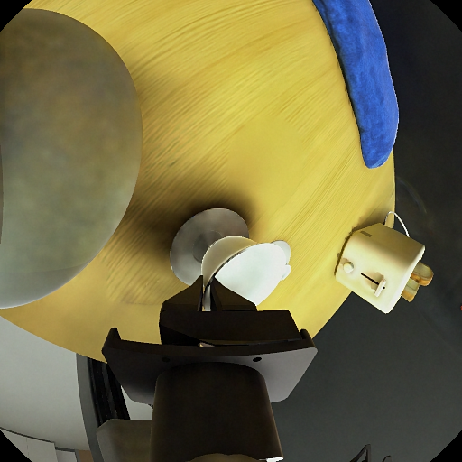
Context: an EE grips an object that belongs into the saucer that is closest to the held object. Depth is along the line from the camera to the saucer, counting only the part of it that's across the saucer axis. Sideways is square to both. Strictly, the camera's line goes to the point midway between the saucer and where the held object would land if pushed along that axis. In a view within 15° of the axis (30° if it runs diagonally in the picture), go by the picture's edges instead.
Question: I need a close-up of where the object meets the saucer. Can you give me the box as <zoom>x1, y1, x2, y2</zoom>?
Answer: <zoom>140, 170, 300, 330</zoom>
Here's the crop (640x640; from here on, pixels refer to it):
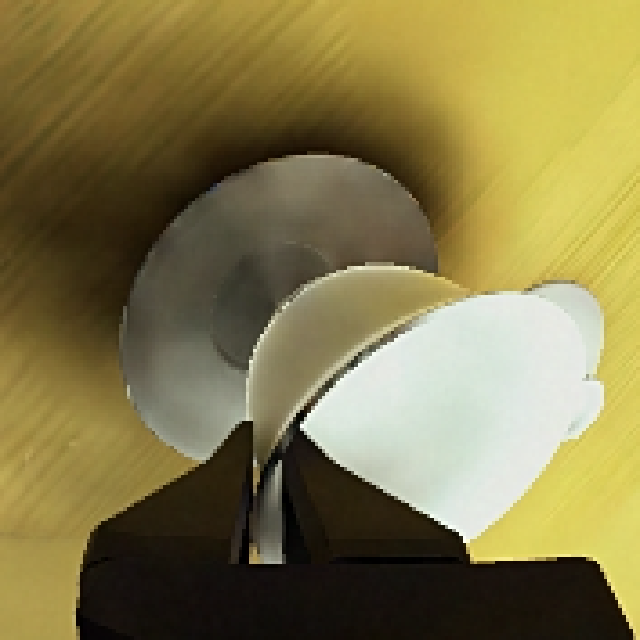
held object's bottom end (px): [324, 331]
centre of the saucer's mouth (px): [293, 324]
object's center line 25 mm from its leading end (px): [372, 388]
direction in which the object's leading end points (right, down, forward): [-0.50, -0.48, 0.72]
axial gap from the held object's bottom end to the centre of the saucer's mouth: 2.8 mm
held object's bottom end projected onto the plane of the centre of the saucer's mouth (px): [319, 326]
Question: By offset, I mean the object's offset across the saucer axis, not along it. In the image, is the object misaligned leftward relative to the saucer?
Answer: No
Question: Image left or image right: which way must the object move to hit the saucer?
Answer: Image left
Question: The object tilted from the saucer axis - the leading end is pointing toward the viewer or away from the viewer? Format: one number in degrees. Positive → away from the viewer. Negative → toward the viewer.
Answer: -5
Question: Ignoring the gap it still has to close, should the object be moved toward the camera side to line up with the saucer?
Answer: Yes
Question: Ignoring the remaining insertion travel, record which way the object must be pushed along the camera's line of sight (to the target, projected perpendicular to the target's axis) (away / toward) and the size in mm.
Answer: Toward, 6.8 mm
